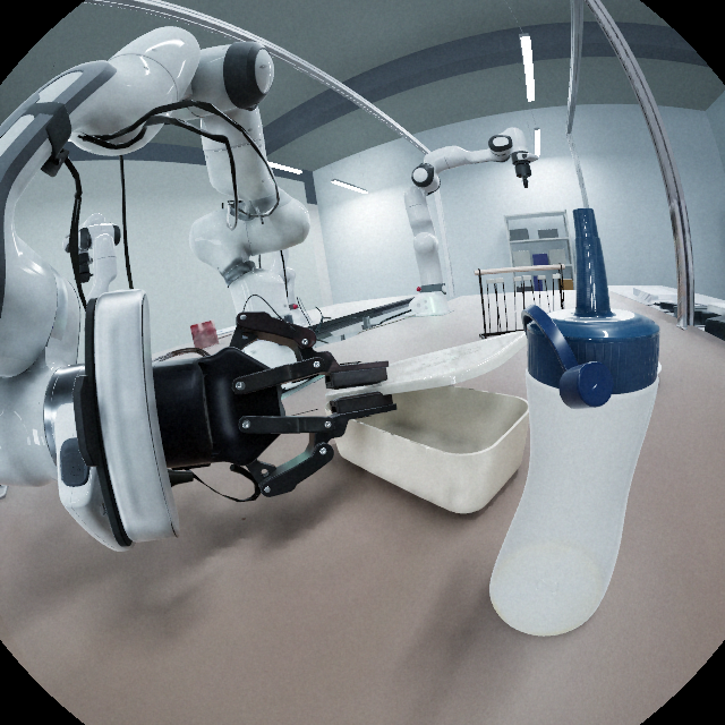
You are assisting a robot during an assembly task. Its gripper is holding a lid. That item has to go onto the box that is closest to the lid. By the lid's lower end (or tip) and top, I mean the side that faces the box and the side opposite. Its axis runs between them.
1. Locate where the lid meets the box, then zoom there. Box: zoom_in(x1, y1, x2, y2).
zoom_in(240, 270, 580, 610)
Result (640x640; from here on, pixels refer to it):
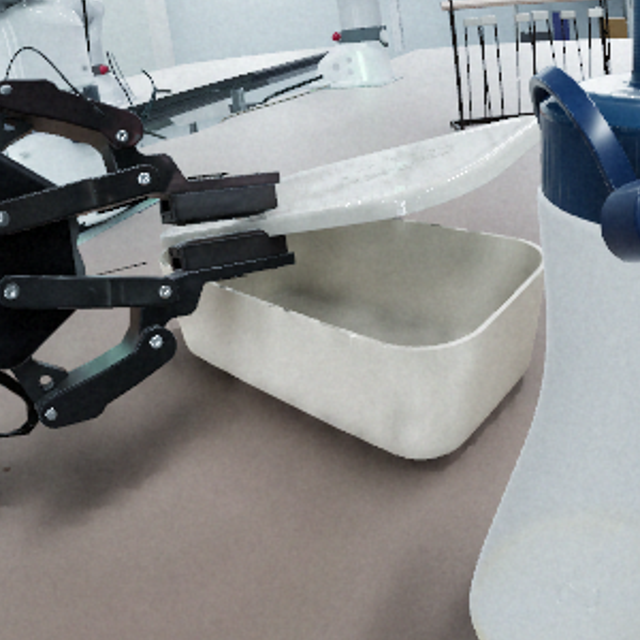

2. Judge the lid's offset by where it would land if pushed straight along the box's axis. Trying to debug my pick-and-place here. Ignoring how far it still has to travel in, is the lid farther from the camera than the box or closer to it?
Farther

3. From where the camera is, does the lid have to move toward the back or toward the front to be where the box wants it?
front

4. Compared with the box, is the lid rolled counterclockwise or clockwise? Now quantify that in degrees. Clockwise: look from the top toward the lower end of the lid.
Counterclockwise, 3°

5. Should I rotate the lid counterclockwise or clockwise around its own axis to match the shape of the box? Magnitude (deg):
Clockwise, 3°

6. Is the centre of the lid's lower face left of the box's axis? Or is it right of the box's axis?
Right

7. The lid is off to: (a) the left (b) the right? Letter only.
b

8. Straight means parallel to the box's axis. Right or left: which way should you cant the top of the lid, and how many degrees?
Right, 12 degrees

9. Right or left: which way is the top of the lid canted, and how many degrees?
Left, 12 degrees

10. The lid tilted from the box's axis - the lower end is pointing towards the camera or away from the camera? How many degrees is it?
Towards, 8°

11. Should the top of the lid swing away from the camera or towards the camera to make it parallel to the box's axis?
Towards

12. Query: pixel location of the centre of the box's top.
x=337, y=254

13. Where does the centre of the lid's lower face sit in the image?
x=340, y=192

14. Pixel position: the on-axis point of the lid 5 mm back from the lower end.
x=336, y=183

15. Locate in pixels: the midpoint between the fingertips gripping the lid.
x=271, y=220

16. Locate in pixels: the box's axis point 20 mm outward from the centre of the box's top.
x=333, y=216

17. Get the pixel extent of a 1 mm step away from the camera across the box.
0.8

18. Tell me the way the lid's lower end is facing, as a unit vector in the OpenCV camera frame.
[0.34, 0.94, 0.06]

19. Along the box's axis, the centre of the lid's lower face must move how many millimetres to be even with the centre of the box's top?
29.2 mm

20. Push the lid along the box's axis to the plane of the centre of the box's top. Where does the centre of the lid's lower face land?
x=345, y=247
